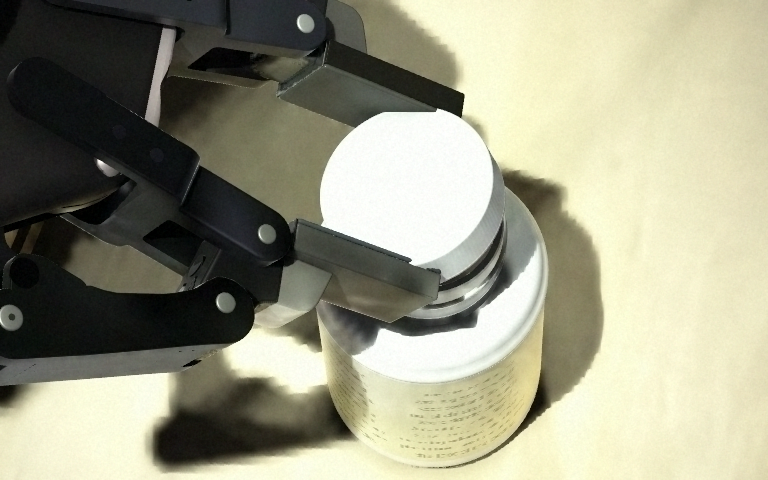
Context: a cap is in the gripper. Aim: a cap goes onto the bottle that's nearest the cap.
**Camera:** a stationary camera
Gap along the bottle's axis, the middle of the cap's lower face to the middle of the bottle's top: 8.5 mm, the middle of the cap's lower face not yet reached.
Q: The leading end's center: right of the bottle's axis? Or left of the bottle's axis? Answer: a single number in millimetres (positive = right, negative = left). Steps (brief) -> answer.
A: Leading end at (418, 206), bottle at (426, 222)
Gap along the axis ≈ 8.5 mm
Pushed straight on, it lands at (418, 222)
Its miss has a component of 8.0 px left
Scale that way ≈ 4.43 px/mm
Offset = 8.0 / 4.43 = 1.8 mm
So: -1.8
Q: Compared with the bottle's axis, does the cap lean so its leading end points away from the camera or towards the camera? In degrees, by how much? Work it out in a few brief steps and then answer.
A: Leading end at (418, 206)
10 mm back along its center line: (406, 187)
If it were straight, that would be at (417, 188)
The difference has a component of 1.6 px away from the camera
At about 4.14 px/mm, that's 1.6 / 4.14 = 0.4 mm
Its back end leans asin(0.4 / 10) = 2° that way, so its leading end points towards the camera
So: Towards, 2°
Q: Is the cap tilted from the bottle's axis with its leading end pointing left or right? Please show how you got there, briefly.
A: Leading end at (418, 206)
10 mm back along its center line: (406, 187)
If it were straight, that would be at (417, 188)
The difference has a component of 10.2 px left
At about 4.56 px/mm, that's 10.2 / 4.56 = 2.2 mm
Its back end leans asin(2.2 / 10) = 13° that way, so its leading end points right
So: Right
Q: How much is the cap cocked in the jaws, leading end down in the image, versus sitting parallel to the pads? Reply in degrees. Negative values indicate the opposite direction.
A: 0
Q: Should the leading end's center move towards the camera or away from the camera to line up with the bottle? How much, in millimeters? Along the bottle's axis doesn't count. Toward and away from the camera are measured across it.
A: Towards, 0.1 mm
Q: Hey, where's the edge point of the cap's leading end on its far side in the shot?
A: (415, 127)
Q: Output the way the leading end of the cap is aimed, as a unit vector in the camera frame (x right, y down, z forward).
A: [0.26, 0.41, 0.87]
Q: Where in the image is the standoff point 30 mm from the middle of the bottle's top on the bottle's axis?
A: (424, 165)
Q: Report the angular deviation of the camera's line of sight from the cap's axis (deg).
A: 29°
